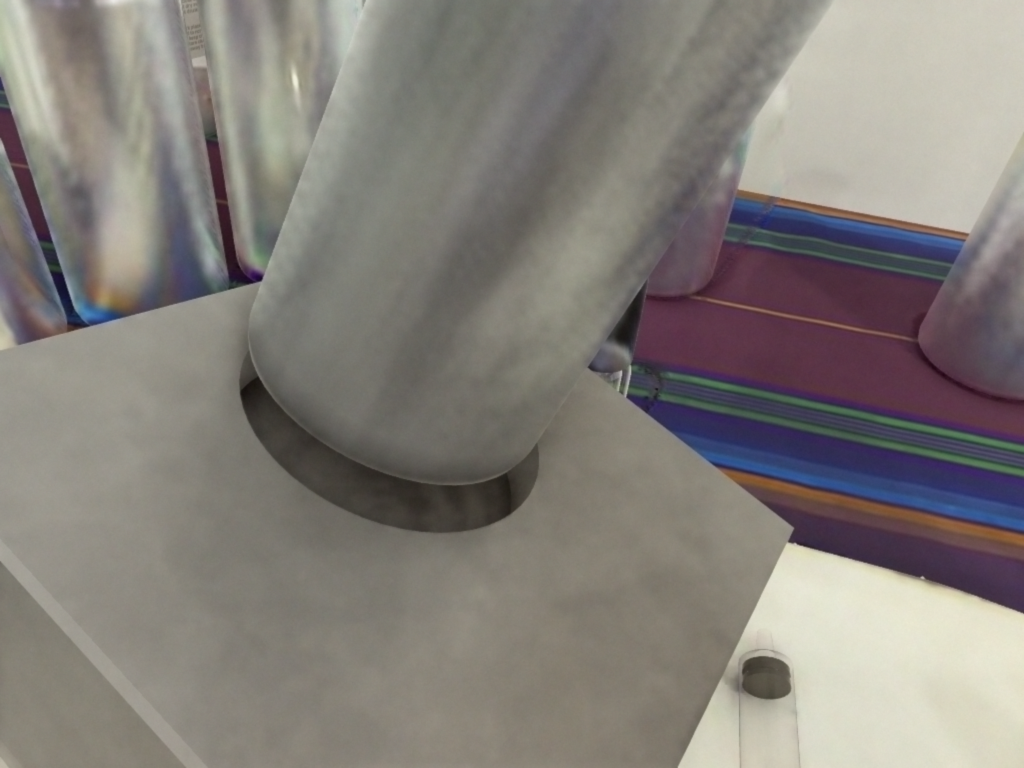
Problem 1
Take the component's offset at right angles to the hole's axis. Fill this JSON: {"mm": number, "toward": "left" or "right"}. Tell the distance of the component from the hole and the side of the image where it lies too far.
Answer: {"mm": 3, "toward": "left"}
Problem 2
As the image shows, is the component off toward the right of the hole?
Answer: No
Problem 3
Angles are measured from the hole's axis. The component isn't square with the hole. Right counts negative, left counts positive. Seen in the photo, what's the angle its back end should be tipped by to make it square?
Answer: 2°
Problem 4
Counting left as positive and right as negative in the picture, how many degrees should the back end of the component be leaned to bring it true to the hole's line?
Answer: 2°
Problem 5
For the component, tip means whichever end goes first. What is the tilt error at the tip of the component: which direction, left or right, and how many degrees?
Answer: Left, 2°
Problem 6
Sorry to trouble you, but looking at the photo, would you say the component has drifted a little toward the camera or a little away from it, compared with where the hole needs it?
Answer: away
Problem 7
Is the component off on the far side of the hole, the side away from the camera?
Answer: Yes
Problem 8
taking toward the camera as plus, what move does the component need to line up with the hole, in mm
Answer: +4 mm
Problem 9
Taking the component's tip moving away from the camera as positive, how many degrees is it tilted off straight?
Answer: -2°
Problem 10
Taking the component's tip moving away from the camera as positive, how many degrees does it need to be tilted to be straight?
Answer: 2°
